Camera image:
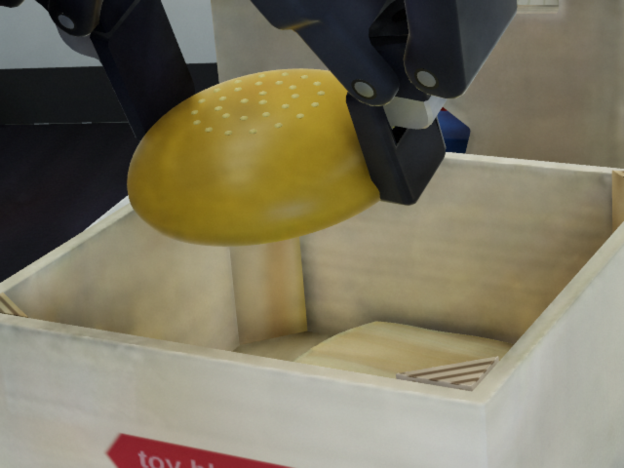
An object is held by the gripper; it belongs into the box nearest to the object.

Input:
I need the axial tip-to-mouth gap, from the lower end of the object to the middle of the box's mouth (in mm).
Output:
12.4

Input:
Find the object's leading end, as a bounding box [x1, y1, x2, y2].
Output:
[136, 112, 413, 250]

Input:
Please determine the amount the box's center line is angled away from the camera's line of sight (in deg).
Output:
67.9

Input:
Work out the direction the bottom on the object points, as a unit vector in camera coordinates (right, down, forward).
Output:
[0.18, 0.86, 0.48]

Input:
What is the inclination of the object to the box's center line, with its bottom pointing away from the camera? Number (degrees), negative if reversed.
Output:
7.1

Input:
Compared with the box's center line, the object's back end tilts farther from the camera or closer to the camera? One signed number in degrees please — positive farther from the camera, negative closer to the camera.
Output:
-7.1

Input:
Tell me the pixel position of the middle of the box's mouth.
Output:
(336, 240)

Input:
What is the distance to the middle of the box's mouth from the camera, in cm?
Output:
39.8 cm

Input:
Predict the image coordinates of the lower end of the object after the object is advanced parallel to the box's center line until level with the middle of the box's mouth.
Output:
(278, 223)

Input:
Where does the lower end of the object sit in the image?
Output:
(273, 176)

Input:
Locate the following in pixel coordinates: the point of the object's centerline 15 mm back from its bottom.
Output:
(261, 122)

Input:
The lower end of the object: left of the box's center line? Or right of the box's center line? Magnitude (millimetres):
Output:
13.9 mm left

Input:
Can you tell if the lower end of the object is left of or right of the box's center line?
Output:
Left

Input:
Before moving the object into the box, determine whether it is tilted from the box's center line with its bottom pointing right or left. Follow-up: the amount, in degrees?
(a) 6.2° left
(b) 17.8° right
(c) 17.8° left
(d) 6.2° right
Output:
d

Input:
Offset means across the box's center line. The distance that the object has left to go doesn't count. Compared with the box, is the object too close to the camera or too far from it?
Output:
Too far

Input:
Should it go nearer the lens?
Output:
Yes
